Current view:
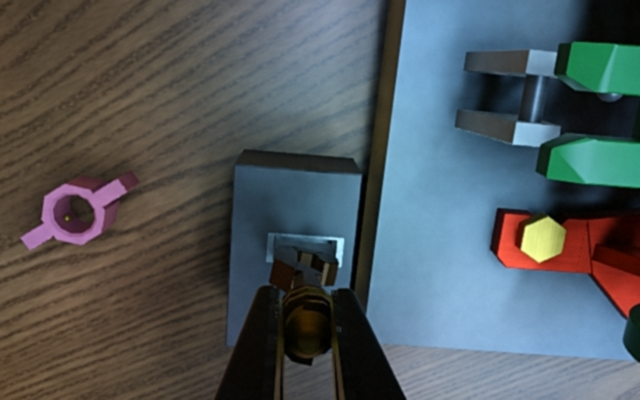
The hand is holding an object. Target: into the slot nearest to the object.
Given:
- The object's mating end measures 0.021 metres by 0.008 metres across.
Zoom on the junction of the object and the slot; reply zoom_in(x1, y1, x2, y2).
zoom_in(200, 180, 420, 400)
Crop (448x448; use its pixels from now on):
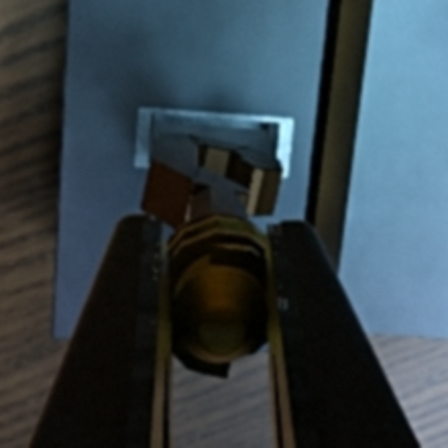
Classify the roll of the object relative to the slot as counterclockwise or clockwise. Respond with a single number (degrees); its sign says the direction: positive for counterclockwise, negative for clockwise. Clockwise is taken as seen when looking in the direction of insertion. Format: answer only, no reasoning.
-8
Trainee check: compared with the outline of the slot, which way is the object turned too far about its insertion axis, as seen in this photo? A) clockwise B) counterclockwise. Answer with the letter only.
A
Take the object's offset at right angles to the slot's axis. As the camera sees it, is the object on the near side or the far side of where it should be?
the far side
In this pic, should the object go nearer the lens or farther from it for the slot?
Nearer
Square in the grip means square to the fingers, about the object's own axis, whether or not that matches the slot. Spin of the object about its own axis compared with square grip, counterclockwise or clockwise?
Clockwise
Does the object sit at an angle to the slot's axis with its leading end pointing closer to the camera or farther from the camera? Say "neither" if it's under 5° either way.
Farther
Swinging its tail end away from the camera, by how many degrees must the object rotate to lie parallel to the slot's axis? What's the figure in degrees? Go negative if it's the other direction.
8
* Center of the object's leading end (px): [213, 162]
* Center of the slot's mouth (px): [213, 143]
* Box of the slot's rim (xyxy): [147, 113, 280, 172]
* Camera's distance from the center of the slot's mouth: 18.1 cm
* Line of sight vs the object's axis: 13°
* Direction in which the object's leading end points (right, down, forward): [-0.04, -0.11, 0.99]
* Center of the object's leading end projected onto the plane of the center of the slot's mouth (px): [213, 159]
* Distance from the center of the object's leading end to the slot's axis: 3.0 mm
